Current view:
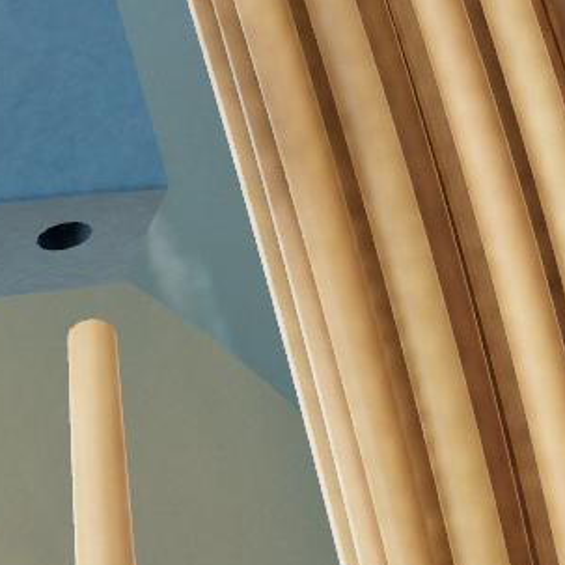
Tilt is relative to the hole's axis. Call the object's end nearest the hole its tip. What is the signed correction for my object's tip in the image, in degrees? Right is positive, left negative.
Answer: -8°

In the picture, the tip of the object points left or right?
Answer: right

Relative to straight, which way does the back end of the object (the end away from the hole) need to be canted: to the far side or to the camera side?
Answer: Far side

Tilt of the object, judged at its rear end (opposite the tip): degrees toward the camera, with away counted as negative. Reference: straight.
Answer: 17°

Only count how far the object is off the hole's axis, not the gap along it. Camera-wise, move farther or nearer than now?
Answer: Farther

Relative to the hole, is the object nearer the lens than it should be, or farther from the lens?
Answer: Nearer
